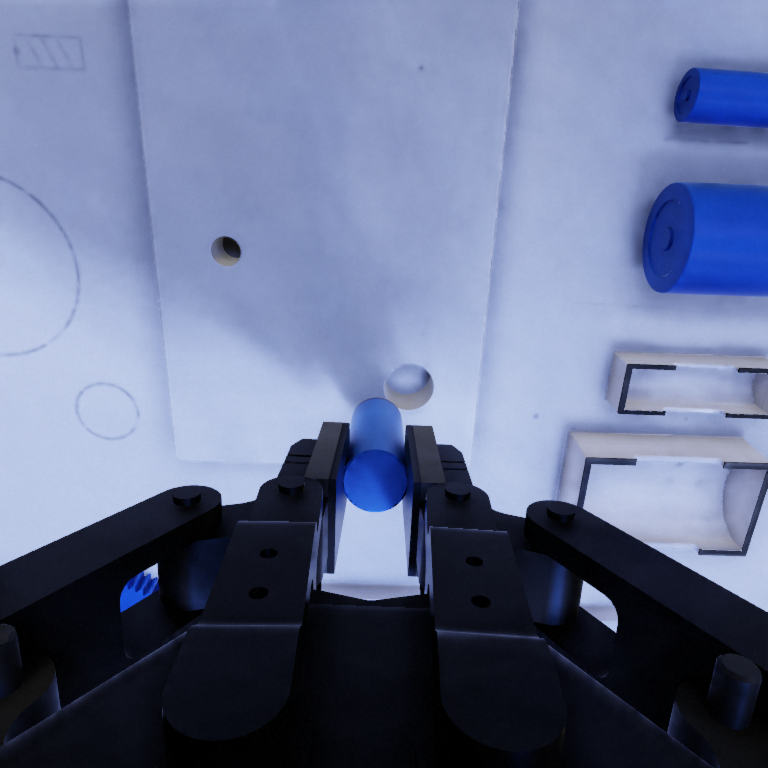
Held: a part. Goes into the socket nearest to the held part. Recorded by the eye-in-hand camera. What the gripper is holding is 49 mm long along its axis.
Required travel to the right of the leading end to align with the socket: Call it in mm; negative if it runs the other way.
10.9
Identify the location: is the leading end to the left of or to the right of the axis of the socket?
left
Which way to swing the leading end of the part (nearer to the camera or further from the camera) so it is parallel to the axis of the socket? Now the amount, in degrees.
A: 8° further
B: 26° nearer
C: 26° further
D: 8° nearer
D
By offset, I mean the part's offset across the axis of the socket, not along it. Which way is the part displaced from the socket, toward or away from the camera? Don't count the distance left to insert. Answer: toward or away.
away
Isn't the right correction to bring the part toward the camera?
Yes
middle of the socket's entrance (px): [408, 387]
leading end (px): [376, 421]
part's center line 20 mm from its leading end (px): [376, 442]
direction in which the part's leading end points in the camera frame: [0.00, -0.24, 0.97]
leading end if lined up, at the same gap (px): [410, 406]
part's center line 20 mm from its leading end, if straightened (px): [376, 451]
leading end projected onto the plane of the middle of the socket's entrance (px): [377, 401]
